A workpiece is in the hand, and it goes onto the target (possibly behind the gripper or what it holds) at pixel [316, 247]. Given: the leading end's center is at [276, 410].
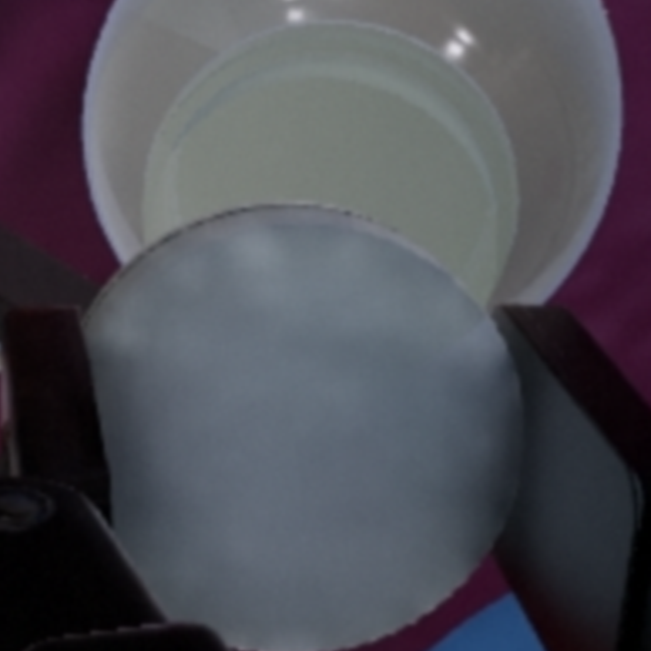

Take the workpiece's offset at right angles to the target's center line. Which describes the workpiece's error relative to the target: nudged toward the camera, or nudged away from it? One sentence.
It's nudged away from the camera.

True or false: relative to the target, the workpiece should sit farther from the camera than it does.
False

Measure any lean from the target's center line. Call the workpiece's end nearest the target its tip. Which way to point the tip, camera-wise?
Toward the camera.

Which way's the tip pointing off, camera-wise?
Away from the camera.

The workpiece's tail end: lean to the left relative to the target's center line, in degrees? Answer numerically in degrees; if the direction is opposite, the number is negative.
-11
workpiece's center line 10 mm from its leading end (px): [293, 444]
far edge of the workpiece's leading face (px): [247, 610]
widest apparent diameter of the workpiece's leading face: 437 px
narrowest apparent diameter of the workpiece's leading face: 408 px
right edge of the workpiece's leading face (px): [492, 438]
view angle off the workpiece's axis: 19°
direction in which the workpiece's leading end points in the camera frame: [0.06, -0.21, 0.97]
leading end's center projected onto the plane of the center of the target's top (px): [292, 322]
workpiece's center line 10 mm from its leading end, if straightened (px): [268, 455]
